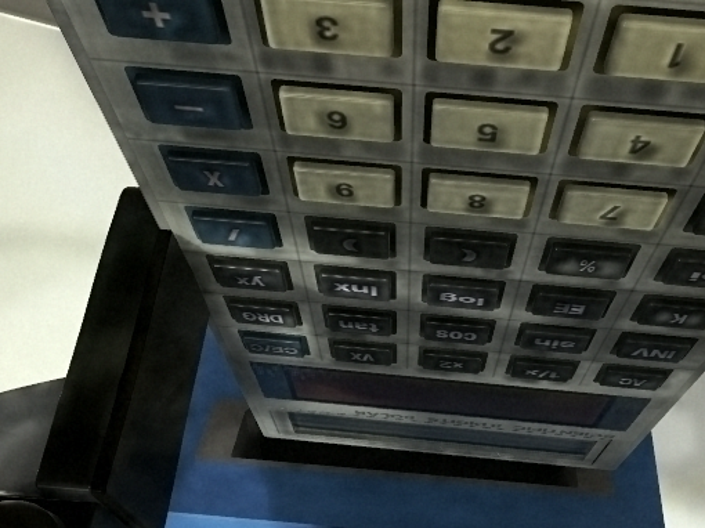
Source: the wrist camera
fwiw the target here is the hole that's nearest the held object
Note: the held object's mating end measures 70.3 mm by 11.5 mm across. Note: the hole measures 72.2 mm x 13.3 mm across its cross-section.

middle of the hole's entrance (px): (406, 445)
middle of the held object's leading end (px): (440, 428)
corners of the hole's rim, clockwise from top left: (243, 404), (573, 433), (577, 487), (230, 457)
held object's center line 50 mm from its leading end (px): (455, 321)
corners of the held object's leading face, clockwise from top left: (273, 386), (614, 418), (615, 471), (263, 437)
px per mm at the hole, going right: 4.7
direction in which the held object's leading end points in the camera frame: [-0.01, 0.42, 0.91]
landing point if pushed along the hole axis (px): (436, 452)
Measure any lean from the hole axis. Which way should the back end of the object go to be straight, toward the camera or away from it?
Away from the camera, by 15°.
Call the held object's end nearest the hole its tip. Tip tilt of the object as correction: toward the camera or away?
As correction, the tip should be tilted 15° toward the camera.
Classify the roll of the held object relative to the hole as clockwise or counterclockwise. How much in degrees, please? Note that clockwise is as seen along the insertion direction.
clockwise, 1°
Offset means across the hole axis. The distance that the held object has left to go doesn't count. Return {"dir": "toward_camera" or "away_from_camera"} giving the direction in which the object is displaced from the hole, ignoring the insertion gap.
{"dir": "toward_camera"}
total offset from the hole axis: 6.7 mm
